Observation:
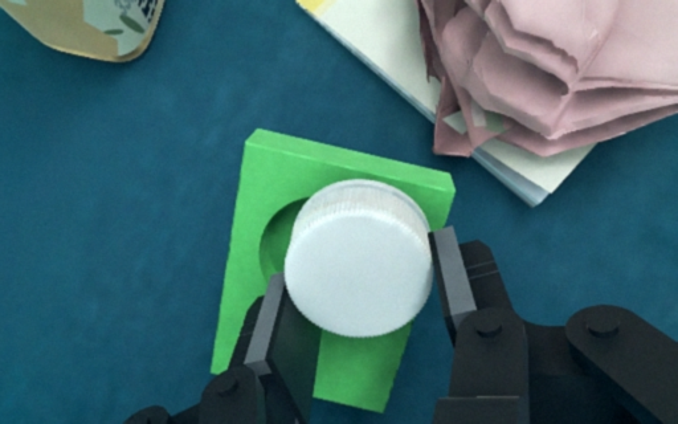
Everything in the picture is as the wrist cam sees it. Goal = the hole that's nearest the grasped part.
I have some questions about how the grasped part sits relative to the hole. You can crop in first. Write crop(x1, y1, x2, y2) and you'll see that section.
crop(160, 24, 560, 424)
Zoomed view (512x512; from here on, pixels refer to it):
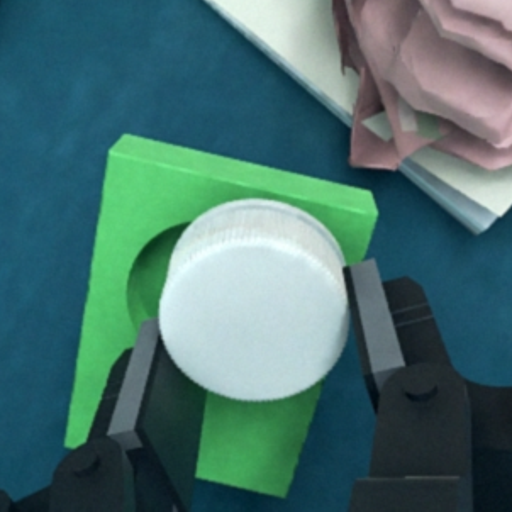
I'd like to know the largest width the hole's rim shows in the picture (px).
173 px
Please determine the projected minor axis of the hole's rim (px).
153 px
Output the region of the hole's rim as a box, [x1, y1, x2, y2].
[126, 220, 298, 374]
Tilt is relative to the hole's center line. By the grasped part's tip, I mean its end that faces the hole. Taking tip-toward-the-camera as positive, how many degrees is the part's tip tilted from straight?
2 degrees
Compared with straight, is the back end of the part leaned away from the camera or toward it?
Away from the camera
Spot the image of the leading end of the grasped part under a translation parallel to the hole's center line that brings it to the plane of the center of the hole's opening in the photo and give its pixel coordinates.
[258, 270]
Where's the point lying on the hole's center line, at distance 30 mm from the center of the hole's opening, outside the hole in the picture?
[193, 375]
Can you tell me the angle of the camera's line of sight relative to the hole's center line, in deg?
28 degrees
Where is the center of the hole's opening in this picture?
[211, 301]
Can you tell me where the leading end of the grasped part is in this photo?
[256, 281]
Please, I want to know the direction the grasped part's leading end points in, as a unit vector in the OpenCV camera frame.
[0.08, -0.42, 0.91]
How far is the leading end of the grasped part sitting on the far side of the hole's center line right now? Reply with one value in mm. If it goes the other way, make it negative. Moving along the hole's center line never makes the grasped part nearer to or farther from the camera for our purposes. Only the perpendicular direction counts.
-9.6
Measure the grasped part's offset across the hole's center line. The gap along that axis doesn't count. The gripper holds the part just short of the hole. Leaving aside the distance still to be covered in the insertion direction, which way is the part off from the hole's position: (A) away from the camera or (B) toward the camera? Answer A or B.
B
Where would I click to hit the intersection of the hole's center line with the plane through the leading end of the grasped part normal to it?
[208, 313]
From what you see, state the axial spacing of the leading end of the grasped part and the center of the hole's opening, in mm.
5.6 mm
